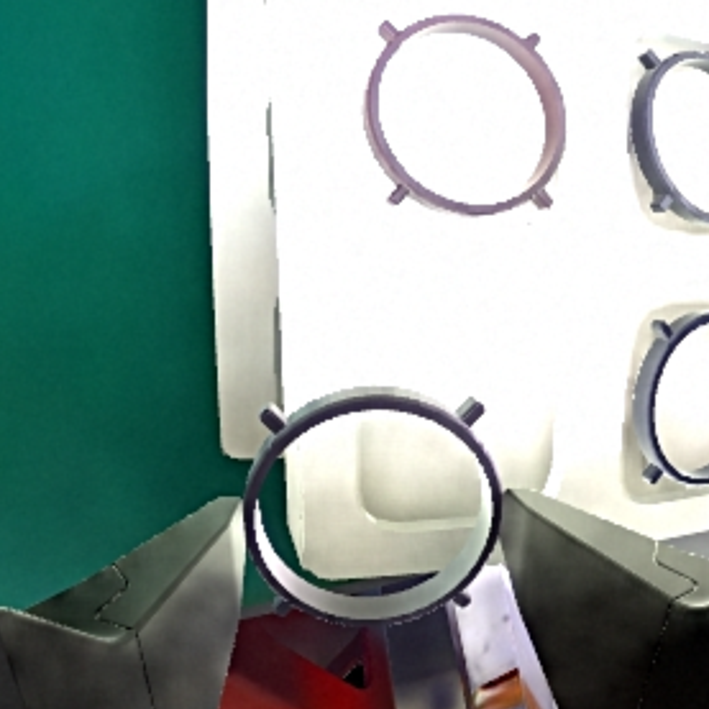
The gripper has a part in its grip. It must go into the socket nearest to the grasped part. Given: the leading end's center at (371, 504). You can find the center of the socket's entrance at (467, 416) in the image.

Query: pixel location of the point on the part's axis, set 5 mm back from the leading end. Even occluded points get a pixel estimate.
(374, 517)
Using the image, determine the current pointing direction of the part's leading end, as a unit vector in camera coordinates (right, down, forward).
[0.00, -0.28, 0.96]
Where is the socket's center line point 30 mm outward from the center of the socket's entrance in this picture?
(522, 452)
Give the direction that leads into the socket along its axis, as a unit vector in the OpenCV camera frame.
[-0.11, -0.17, 0.98]
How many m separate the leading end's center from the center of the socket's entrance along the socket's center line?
0.0220 m
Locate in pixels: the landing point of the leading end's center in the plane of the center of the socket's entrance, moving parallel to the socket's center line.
(352, 469)
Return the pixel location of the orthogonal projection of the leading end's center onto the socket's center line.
(505, 441)
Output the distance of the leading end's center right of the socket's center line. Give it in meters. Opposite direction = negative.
-0.0256
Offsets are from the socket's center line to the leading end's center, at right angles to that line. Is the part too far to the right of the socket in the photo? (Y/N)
N
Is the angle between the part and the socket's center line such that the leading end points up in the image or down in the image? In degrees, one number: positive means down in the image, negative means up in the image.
-6.6
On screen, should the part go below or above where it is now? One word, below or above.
above
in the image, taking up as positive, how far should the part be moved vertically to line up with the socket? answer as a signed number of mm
+11.1 mm
